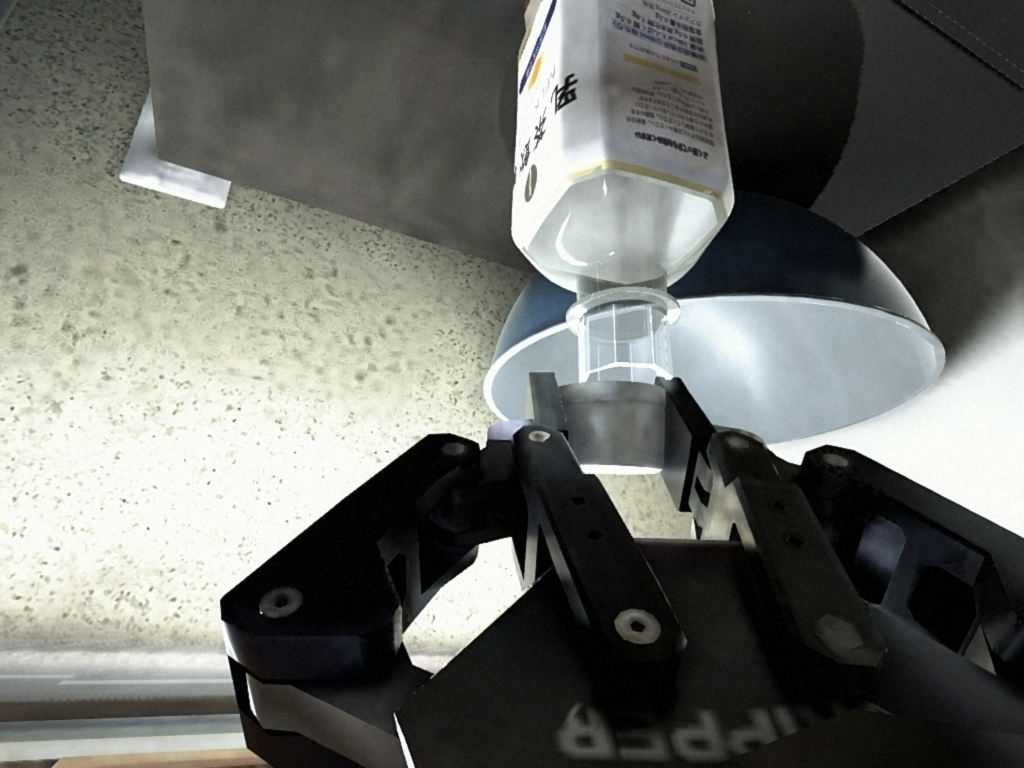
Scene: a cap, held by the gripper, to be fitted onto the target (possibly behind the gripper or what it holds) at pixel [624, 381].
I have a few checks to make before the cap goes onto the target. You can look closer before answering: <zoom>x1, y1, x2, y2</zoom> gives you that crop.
<zoom>500, 320, 710, 530</zoom>
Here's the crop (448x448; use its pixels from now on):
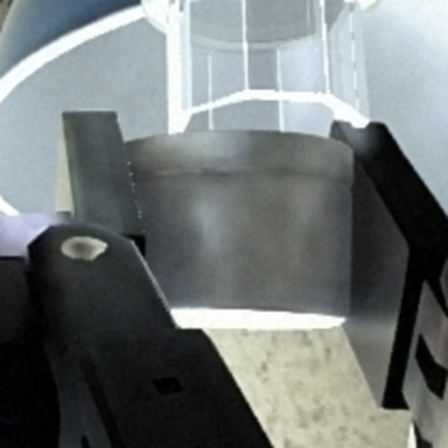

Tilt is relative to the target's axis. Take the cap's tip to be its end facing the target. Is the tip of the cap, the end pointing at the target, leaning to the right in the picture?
Yes

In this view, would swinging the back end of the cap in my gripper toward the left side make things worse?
Yes

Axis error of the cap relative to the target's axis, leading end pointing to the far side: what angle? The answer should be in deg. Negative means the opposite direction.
-10

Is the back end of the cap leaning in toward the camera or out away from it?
away

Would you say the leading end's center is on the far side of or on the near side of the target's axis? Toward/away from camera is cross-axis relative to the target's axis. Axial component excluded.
Near side

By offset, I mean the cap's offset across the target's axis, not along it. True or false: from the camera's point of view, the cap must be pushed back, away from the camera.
True

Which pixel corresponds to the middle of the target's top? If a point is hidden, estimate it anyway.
[265, 131]

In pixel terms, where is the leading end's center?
[228, 153]

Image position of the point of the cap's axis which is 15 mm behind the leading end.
[229, 268]

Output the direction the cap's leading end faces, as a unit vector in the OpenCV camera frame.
[0.03, -0.98, 0.20]

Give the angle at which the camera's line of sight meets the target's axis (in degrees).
68

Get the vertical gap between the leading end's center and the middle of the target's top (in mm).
4

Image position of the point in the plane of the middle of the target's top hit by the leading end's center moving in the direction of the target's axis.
[228, 124]
